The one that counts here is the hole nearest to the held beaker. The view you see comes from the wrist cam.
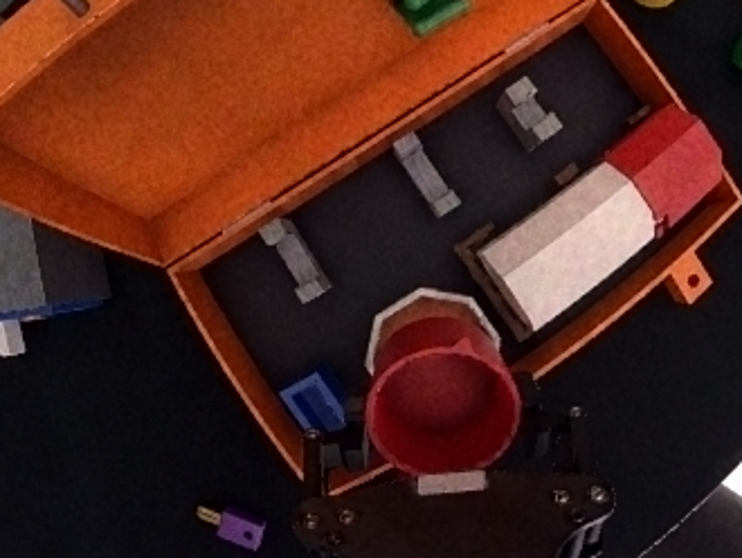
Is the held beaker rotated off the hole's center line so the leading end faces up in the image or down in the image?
up
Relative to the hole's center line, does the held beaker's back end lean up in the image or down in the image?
down
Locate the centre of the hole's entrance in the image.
(433, 354)
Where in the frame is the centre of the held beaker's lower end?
(438, 375)
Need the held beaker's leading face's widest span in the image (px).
128 px
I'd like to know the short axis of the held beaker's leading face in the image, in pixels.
113 px
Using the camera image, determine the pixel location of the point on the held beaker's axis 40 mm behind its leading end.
(443, 415)
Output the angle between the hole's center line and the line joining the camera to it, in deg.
13°
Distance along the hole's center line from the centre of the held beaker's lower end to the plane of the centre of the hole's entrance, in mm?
Unclear from nearly end-on: about 19 to 47 mm. A look from the side would help.
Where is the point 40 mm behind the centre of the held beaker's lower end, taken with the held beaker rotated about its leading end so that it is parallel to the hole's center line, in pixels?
(443, 404)
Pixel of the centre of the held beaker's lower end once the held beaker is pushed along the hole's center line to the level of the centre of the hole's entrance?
(434, 354)
